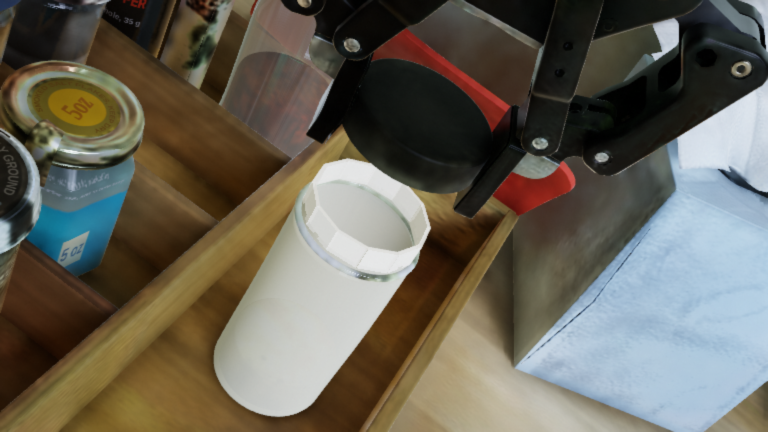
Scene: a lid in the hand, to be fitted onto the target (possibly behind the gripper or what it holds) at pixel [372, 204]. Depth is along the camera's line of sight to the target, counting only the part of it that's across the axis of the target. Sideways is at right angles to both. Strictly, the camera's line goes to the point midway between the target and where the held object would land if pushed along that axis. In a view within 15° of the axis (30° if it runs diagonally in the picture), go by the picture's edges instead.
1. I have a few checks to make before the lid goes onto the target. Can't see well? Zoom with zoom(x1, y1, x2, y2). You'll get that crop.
zoom(280, 20, 560, 300)
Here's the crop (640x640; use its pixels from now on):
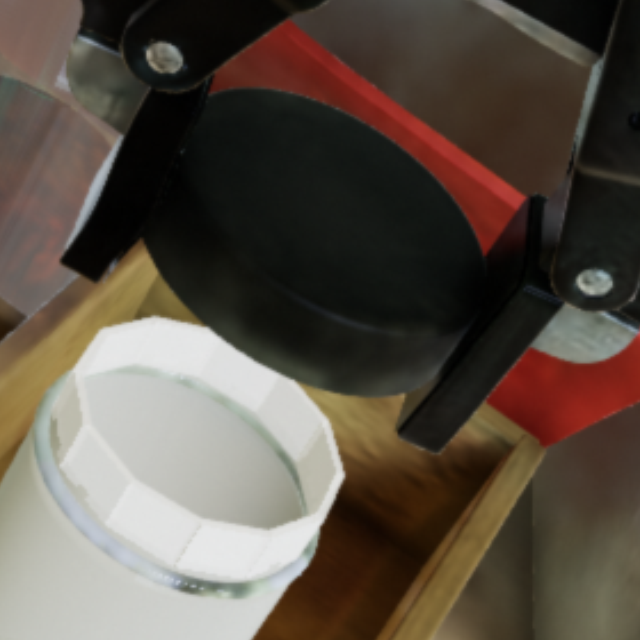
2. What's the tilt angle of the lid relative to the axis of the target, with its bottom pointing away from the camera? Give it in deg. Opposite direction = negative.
0
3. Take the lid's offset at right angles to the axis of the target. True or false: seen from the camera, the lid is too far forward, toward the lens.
False
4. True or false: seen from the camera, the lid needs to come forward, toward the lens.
True
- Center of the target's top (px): (211, 422)
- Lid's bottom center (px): (295, 270)
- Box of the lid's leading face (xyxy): [135, 151, 448, 399]
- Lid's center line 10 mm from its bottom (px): (327, 220)
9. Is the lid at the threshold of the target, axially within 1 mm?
No
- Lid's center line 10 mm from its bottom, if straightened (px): (326, 219)
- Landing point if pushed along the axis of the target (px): (217, 396)
